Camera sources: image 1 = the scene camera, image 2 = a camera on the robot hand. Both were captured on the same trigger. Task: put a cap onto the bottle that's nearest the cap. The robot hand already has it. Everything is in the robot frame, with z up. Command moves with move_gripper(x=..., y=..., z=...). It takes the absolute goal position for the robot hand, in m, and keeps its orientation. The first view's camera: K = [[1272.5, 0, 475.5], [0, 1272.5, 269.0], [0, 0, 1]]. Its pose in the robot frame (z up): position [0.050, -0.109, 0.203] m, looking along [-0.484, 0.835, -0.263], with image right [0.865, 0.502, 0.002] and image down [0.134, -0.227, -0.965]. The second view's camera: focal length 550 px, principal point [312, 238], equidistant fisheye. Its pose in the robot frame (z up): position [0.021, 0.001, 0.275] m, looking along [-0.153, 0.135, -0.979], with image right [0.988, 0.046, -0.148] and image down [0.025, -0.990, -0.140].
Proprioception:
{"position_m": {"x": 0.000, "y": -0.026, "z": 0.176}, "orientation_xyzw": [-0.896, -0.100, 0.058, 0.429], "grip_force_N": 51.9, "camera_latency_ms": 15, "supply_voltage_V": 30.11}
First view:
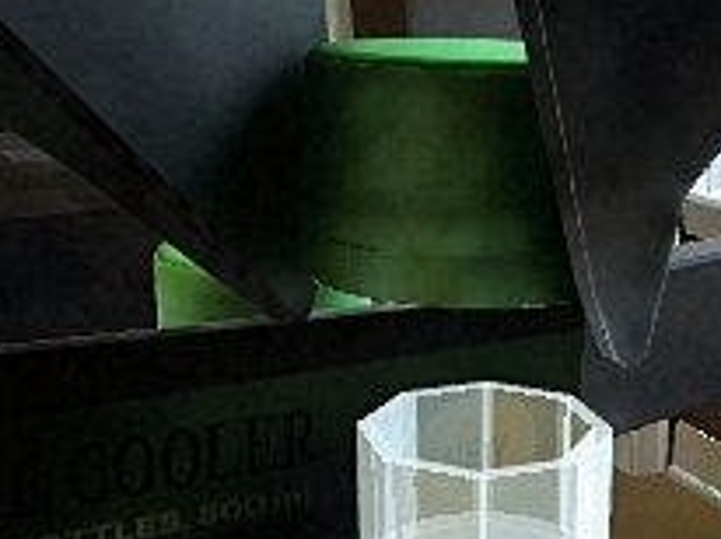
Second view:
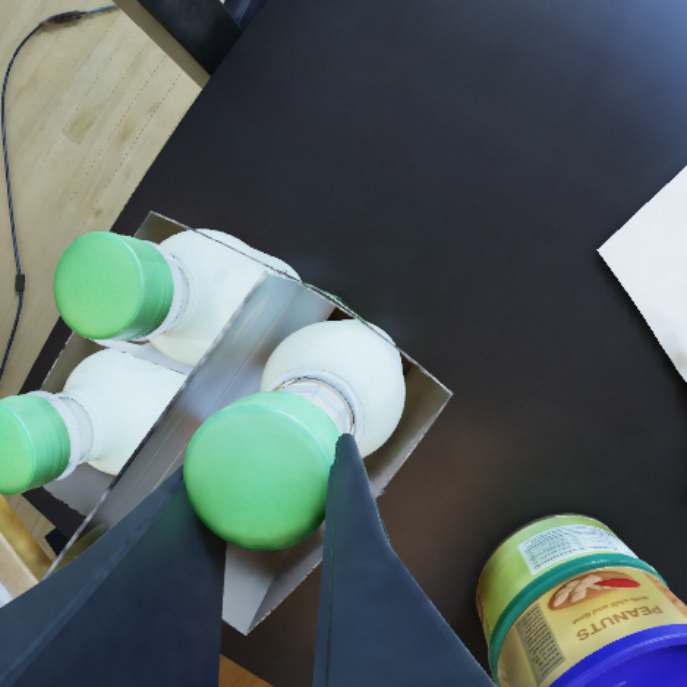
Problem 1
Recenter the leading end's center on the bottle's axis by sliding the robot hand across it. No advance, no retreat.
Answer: move_gripper(x=0.001, y=-0.025, z=0.176)
